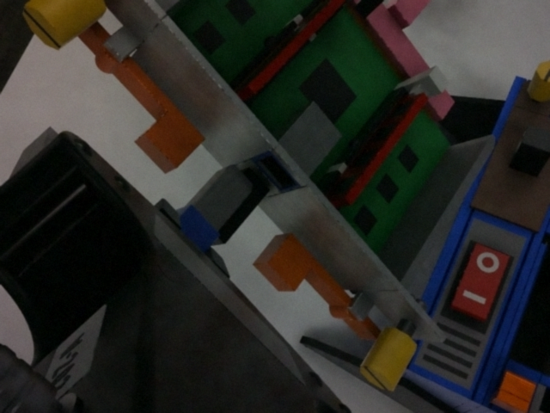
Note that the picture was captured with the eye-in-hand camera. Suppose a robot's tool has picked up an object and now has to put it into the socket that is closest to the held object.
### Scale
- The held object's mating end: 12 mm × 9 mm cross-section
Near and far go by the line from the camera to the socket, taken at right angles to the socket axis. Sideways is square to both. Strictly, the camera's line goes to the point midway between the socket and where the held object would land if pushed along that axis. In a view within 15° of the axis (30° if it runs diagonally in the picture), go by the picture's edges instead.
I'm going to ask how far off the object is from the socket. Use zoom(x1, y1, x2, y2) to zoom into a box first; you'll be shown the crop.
zoom(150, 70, 340, 260)
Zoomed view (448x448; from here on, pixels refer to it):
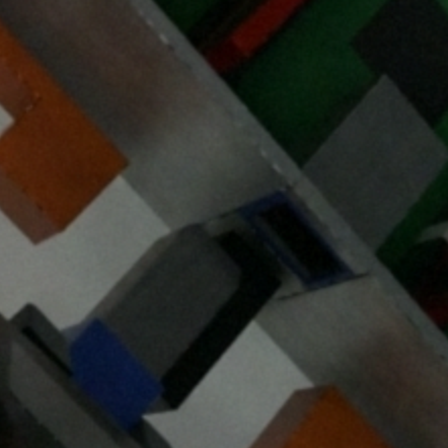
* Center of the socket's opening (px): (295, 243)
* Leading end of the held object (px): (208, 250)
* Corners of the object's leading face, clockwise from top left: (171, 228), (197, 217), (246, 272), (219, 281)
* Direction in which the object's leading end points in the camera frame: [0.55, -0.68, 0.48]
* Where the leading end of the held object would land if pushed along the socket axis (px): (243, 212)
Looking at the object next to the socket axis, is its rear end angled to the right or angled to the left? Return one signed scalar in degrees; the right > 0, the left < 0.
0.5
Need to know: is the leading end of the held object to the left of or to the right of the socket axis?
Left
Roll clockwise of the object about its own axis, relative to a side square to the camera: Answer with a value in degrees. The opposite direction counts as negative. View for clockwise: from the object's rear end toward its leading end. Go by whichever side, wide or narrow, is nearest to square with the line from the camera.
13.8
